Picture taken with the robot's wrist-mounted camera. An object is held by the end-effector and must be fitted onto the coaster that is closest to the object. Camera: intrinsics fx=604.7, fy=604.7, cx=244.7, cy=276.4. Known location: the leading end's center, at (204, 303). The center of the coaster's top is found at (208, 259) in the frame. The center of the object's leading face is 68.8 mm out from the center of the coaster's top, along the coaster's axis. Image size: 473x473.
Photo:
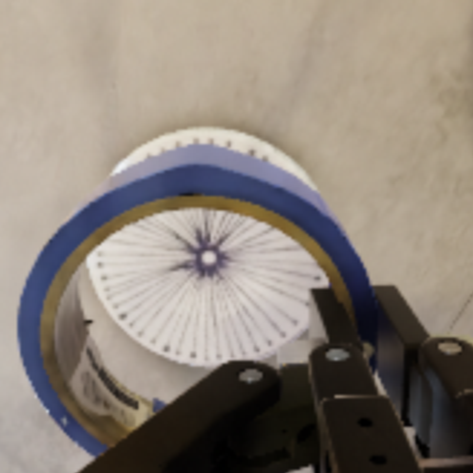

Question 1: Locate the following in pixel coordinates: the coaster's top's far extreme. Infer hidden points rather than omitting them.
(174, 362)
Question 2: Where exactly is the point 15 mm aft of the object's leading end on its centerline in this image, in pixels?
(202, 327)
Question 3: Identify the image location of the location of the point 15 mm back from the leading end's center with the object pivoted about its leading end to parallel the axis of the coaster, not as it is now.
(197, 326)
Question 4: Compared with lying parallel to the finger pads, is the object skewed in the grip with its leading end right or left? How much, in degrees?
0°
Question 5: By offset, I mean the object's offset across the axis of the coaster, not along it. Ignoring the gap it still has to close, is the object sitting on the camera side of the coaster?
Yes
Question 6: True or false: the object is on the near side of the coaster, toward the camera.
True
